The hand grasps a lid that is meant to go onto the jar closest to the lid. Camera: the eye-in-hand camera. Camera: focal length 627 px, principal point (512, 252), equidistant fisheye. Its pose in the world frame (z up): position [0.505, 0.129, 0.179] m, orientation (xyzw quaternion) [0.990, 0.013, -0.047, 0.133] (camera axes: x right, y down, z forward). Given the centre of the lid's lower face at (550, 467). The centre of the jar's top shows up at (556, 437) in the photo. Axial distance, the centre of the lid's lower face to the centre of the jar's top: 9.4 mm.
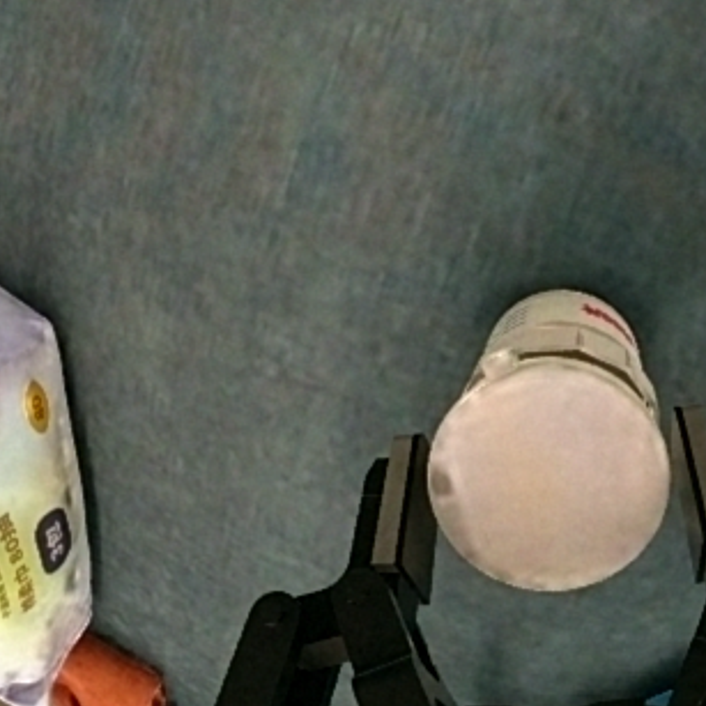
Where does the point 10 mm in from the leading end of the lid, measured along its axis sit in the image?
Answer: (548, 480)
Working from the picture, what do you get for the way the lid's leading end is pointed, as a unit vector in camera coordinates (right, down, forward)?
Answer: [0.11, 0.04, 0.99]
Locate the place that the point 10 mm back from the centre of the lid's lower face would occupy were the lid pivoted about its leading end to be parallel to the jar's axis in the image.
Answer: (548, 492)
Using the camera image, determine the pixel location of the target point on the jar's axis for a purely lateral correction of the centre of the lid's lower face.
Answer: (554, 459)
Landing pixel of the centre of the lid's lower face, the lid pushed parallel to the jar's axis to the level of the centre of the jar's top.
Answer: (552, 445)
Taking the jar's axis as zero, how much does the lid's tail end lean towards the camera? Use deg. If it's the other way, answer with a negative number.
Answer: 18
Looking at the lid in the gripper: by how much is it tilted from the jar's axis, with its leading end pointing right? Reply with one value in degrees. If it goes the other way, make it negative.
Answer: 2
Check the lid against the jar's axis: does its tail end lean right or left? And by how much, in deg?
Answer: 2 deg left
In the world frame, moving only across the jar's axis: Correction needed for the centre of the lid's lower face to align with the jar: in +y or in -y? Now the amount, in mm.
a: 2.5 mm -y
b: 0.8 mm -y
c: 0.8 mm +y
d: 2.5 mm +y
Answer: d
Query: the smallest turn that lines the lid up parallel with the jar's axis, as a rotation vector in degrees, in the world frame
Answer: [18, 1, 0]
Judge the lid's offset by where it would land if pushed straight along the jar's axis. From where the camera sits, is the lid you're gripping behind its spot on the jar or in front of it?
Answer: Behind
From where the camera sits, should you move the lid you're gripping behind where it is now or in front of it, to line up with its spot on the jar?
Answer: In front
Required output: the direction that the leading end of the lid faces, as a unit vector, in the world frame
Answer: [0.02, -0.30, -0.95]
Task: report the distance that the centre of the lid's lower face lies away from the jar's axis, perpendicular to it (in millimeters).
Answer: 2.6
